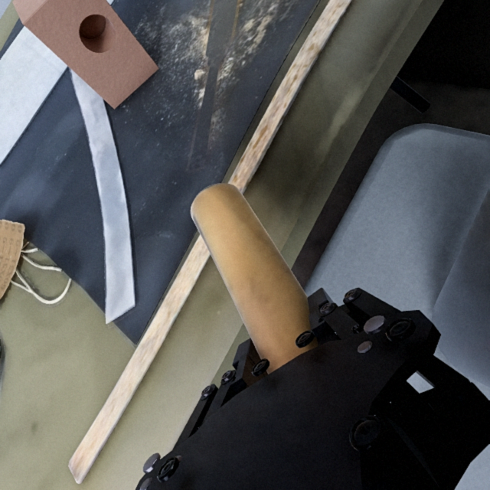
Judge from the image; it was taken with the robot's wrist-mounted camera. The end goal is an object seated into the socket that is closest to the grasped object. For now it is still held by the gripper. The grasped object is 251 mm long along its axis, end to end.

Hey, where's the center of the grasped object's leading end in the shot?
(214, 200)
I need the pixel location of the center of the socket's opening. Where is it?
(97, 34)
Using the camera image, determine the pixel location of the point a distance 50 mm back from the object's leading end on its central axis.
(249, 265)
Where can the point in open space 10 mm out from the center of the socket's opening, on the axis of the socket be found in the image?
(101, 38)
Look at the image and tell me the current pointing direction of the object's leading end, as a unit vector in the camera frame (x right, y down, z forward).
[-0.41, -0.72, 0.55]
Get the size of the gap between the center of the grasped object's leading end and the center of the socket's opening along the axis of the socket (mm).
235.7 mm
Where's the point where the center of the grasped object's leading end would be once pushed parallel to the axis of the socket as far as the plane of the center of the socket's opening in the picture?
(97, 34)
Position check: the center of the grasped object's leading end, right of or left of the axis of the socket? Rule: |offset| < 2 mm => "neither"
neither
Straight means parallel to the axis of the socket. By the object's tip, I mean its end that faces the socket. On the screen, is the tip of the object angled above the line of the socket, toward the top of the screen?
No
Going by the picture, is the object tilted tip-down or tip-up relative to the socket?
tip-down
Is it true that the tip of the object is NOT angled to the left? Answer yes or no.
yes
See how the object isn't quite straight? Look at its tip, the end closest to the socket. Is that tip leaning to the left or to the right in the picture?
Right
